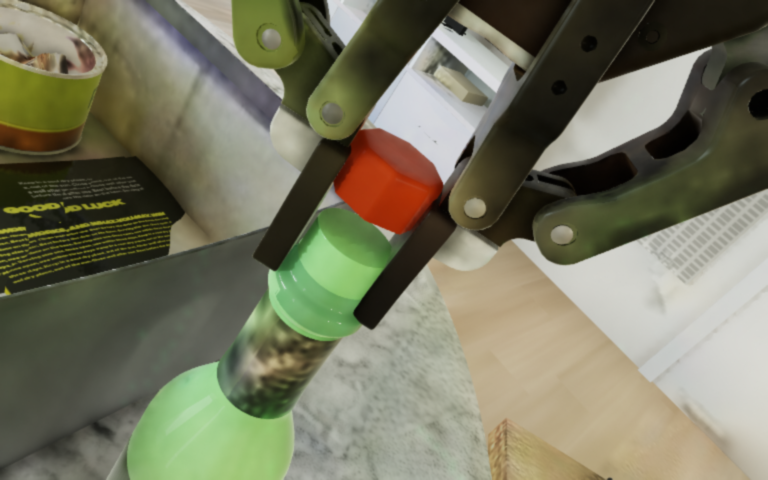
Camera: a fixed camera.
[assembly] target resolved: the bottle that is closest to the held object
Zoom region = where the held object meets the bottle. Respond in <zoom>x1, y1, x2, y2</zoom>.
<zoom>260, 90, 470, 300</zoom>
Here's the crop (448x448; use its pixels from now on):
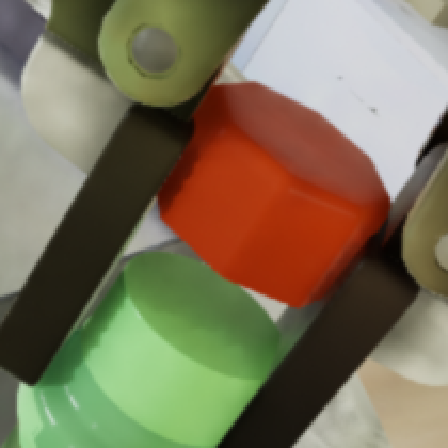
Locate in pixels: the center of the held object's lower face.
[243, 234]
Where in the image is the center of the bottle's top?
[207, 312]
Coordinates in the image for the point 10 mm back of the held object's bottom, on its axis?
[289, 166]
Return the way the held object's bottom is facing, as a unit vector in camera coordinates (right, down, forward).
[-0.52, 0.72, 0.46]
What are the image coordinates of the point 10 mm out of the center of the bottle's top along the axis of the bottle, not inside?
[251, 248]
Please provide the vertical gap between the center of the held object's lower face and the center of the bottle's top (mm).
10 mm
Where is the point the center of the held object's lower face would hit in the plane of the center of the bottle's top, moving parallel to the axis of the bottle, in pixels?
[199, 298]
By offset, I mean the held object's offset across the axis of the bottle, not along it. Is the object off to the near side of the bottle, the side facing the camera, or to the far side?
far
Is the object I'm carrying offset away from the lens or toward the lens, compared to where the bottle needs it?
It's offset away from the lens.
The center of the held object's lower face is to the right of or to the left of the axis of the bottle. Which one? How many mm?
Left, 2 mm
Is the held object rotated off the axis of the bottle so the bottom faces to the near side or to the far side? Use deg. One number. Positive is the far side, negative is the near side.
0
